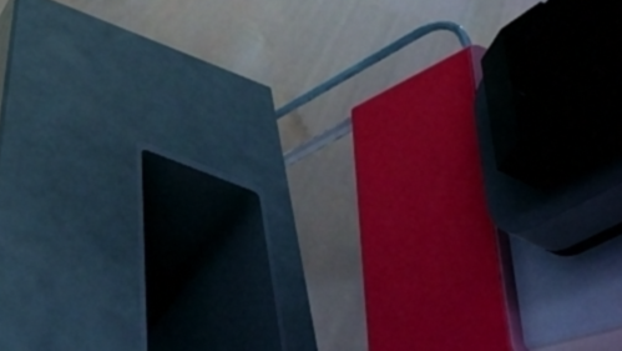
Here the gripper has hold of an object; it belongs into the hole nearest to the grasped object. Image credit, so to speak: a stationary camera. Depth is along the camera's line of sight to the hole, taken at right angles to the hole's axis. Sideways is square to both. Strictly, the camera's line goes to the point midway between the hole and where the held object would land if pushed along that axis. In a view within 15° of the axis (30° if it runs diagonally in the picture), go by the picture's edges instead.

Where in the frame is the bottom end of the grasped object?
[416, 252]
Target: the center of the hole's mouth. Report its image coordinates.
[209, 269]
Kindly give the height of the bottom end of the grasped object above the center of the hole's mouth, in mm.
16 mm
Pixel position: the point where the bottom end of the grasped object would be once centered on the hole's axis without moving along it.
[271, 195]
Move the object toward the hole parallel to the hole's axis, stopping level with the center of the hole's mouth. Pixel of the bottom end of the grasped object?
[348, 322]
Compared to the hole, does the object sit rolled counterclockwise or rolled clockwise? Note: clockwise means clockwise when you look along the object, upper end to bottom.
Counterclockwise
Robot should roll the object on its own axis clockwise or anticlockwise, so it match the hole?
clockwise
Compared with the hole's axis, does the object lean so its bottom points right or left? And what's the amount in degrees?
Left, 16.7°
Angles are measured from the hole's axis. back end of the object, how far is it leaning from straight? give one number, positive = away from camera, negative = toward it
-15.7°
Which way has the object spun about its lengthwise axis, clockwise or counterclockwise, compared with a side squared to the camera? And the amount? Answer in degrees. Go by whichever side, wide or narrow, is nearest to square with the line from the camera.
Clockwise, 25.9°
